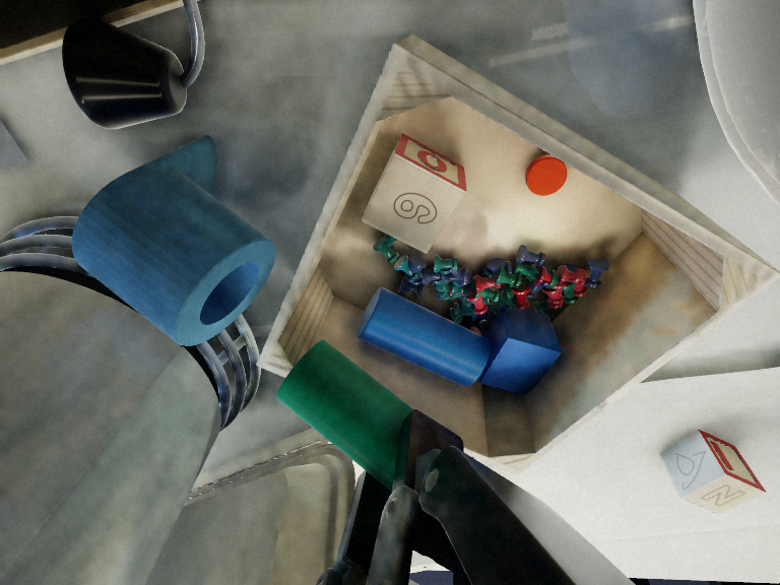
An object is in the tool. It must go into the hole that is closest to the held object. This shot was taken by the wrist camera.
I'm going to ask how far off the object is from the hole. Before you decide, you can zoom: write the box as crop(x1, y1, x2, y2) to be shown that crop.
crop(100, 140, 460, 500)
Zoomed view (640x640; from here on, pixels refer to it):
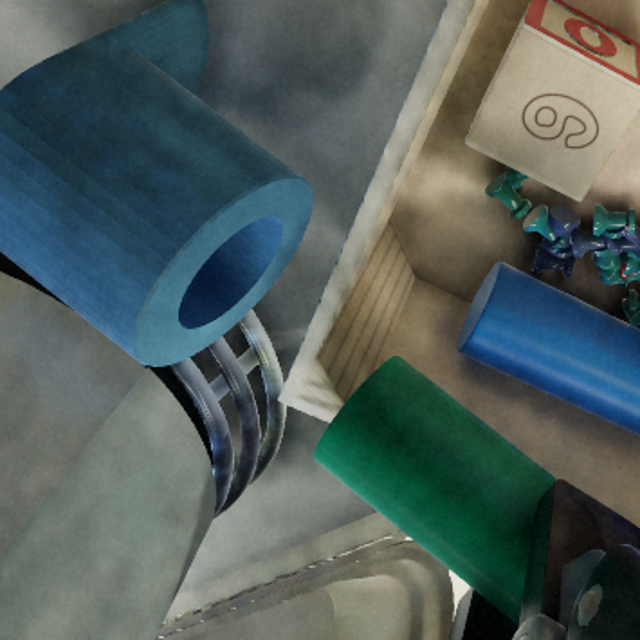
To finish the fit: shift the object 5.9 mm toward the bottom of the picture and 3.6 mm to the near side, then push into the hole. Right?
No. That move goes the wrong way. Shift the object 5.9 mm toward the top of the picture and 3.6 mm to the near side. Then push it straight in.
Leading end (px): x=356, y=405
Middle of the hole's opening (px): x=233, y=273
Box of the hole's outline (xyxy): [178, 217, 282, 328]
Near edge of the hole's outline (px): x=211, y=254
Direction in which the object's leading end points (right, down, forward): [-0.80, -0.60, 0.09]
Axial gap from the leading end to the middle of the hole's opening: 38.0 mm
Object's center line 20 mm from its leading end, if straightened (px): x=430, y=462
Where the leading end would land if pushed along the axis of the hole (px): x=219, y=298
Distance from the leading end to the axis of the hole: 7.0 mm
